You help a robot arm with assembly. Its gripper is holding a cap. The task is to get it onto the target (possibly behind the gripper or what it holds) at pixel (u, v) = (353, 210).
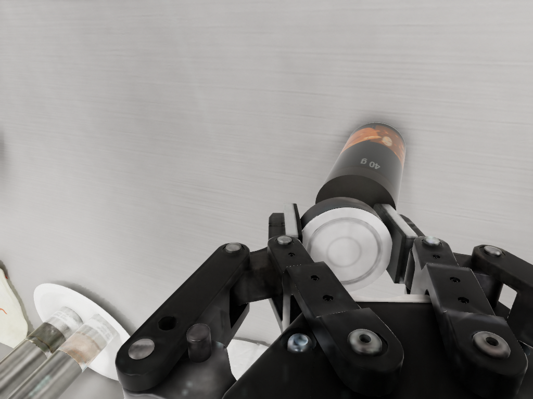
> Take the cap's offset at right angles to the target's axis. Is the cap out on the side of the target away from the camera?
Yes

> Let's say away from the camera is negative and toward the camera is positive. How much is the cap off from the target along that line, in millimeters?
-1.5 mm

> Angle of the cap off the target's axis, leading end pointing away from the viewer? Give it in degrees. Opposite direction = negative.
14.8

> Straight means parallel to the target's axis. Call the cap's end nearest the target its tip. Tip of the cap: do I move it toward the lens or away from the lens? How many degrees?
Toward the lens, 14.8°

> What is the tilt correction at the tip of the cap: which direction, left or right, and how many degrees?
Right, 18.7°

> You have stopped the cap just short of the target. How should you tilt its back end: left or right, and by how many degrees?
Left, 18.7°
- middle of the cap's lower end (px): (338, 238)
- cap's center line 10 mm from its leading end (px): (342, 249)
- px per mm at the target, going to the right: 2.0
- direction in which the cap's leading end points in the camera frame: [0.02, -0.35, 0.94]
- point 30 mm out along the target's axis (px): (341, 245)
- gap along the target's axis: 24.1 mm
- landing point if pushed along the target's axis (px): (348, 211)
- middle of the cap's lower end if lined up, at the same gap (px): (344, 238)
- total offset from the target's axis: 2.7 mm
